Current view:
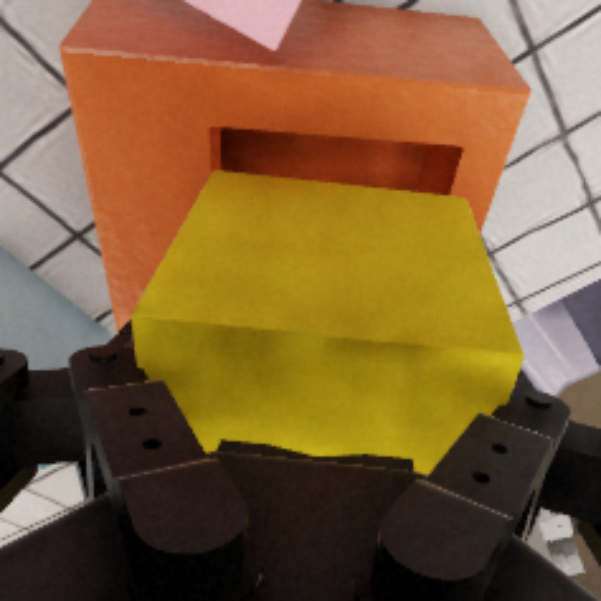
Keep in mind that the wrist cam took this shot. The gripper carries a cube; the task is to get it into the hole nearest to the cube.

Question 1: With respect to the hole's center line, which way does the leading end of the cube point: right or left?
right
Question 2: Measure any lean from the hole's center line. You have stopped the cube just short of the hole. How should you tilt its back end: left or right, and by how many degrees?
Right, 5°
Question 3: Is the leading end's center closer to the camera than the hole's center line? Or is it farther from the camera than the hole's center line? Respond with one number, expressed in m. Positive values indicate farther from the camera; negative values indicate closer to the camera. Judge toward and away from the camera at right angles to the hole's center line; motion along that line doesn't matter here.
0.008
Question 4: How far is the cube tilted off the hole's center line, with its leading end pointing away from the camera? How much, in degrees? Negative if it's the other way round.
9
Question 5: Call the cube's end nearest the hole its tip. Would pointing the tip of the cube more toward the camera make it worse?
No
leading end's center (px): (328, 289)
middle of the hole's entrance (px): (326, 240)
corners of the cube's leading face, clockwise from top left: (212, 168), (467, 196), (420, 385), (217, 364)
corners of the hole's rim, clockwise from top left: (208, 126), (464, 146), (411, 323), (215, 316)
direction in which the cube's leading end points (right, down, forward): [0.04, -0.59, 0.81]
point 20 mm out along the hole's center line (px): (330, 281)
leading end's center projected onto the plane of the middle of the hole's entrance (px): (326, 259)
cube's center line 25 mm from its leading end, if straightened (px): (333, 348)
